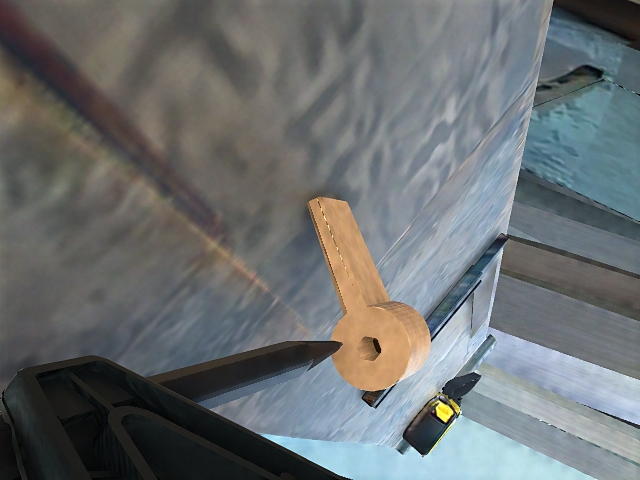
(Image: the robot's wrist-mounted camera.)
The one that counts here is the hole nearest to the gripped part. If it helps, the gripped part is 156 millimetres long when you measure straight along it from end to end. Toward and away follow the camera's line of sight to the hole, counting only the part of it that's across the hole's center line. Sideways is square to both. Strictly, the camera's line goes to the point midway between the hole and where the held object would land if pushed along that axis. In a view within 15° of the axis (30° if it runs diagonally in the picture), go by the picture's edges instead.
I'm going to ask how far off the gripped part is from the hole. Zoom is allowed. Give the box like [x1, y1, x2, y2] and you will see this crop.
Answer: [290, 270, 410, 390]
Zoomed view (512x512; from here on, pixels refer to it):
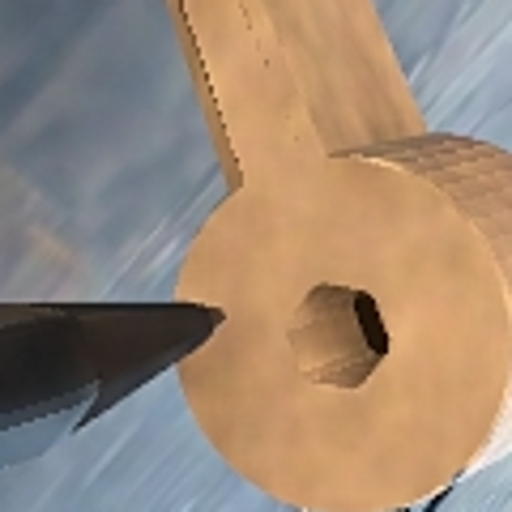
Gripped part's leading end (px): [217, 316]
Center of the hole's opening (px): [337, 336]
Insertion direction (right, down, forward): [0.39, 0.02, 0.92]
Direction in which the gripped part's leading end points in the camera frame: [0.45, 0.00, 0.90]
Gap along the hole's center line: 11.4 mm
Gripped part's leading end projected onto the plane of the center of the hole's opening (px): [291, 292]

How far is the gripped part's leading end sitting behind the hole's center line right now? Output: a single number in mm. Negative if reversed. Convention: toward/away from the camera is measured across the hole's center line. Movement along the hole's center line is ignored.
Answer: 1.8

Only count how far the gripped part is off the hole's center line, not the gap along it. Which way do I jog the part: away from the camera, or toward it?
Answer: toward

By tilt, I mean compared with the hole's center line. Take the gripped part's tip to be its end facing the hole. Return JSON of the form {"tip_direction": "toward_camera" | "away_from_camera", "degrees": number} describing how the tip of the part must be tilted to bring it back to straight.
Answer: {"tip_direction": "away_from_camera", "degrees": 4}

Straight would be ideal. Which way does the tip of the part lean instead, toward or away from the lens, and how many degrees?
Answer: Toward the lens, 4°
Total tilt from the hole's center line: 4 degrees
